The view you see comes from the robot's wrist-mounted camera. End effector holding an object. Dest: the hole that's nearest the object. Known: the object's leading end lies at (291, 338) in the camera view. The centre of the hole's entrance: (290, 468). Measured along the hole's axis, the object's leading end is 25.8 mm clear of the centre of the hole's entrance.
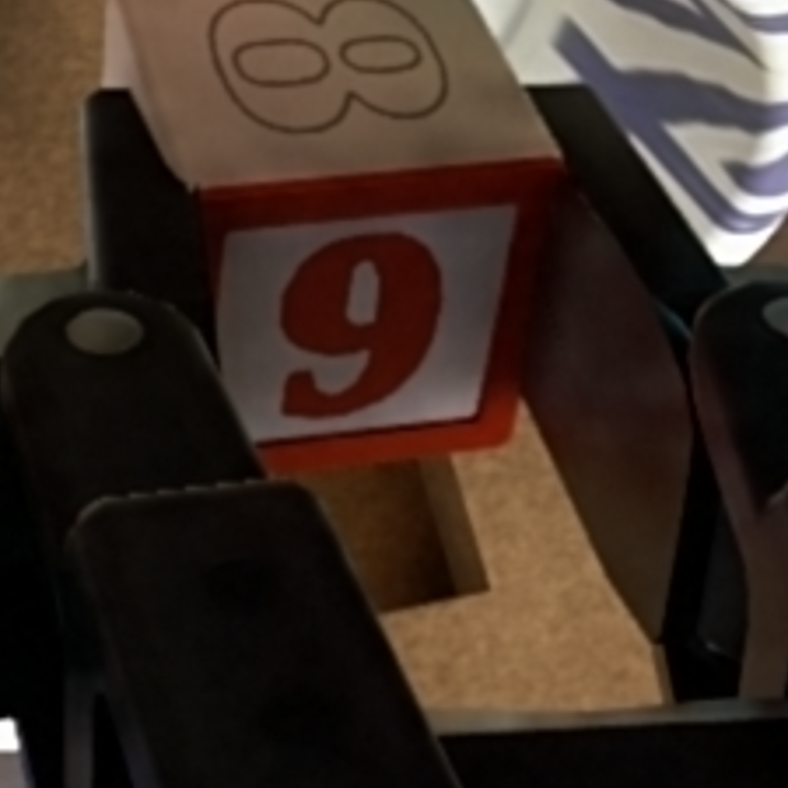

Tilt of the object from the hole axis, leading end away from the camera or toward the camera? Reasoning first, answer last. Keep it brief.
If it were straight, the object would be seen about 28° from end-on
It's seen about 47° from end-on
Its tail end leans 47 - 28 = 19° away from the camera, so its leading end points toward the camera
=> toward

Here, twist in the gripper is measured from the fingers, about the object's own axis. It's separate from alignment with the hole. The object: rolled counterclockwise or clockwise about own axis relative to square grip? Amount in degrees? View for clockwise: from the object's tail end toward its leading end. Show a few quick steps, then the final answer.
Across its leading end, its midline runs from (123, 355) to (454, 320)
Square in the fingers, that would run from (120, 339) to (460, 336)
So it's rolled about 8° counterclockwise
=> 8° counterclockwise

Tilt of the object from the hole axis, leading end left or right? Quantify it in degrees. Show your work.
Leading end at (291, 338)
20 mm back along its center line: (314, 151)
If it were straight, that would be at (294, 214)
The difference has a component of 18.8 px right
At about 13.06 px/mm, that's 18.8 / 13.06 = 1.4 mm
Its tail end leans asin(1.4 / 20) = 4° that way, so its leading end points left
=> 4° left

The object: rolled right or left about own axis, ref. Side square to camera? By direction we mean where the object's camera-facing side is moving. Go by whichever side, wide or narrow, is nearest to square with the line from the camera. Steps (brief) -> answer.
Across its leading end, its midline runs from (123, 355) to (454, 320)
Square to the camera, that would run from (122, 314) to (463, 362)
So it's rolled about 20° right
=> right

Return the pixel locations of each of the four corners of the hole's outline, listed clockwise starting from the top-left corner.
(102, 356), (401, 296), (494, 590), (167, 660)

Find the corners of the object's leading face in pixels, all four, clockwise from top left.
(91, 238), (403, 208), (513, 448), (160, 489)

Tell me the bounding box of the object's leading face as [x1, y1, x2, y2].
[91, 208, 513, 489]

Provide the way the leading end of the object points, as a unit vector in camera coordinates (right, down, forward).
[-0.04, 0.81, 0.58]

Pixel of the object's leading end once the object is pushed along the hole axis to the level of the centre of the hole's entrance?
(288, 467)
